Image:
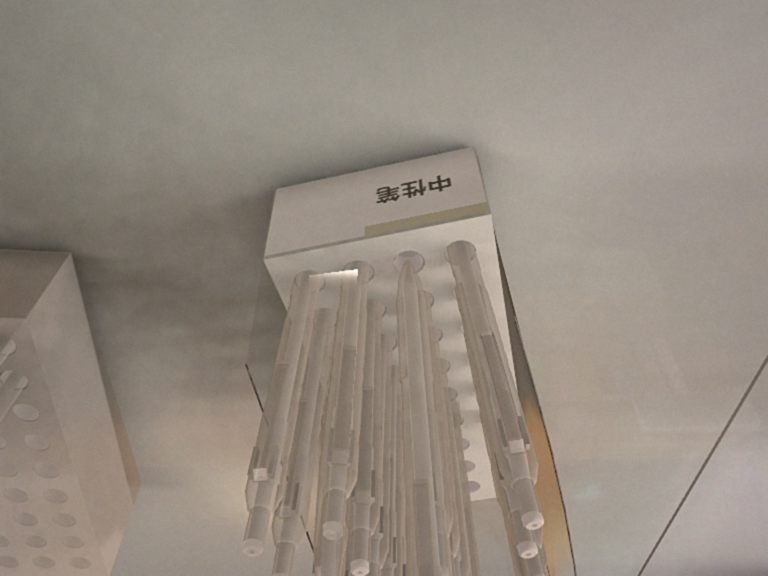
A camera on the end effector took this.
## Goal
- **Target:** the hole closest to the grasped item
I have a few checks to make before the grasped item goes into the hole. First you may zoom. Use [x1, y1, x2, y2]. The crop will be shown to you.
[360, 220, 470, 330]
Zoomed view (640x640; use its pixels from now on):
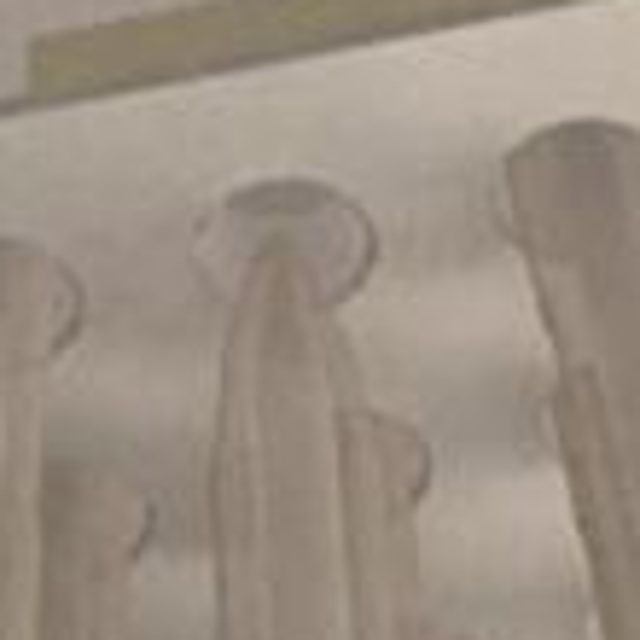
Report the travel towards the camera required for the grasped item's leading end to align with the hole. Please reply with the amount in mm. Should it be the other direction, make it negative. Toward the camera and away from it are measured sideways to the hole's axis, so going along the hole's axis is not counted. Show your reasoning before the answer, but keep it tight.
Leading end at (278, 229), hole at (284, 250)
Gap along the axis ≈ 1.4 mm
Pushed straight in, it lands at (277, 214)
Its miss has a component of 36.8 px closer to the camera
Scale that way ≈ 13.67 px/mm
Offset = 36.8 / 13.67 = 2.7 mm
So: -2.7
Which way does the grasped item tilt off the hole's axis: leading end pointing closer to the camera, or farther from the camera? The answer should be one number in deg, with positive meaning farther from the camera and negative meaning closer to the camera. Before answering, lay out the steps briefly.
If it were straight, the grasped item would be seen about 39° from end-on
It's seen about 40° from end-on
Its tail end leans 40 - 39 = 1° farther from the camera, so its leading end points closer to the camera
So: -1
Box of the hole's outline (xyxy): [200, 184, 368, 314]
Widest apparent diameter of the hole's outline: 169 px
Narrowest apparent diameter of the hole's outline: 129 px
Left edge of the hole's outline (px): (199, 257)
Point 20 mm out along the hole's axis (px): (303, 491)
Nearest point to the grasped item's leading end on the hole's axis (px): (285, 266)
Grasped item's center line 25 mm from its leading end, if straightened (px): (303, 539)
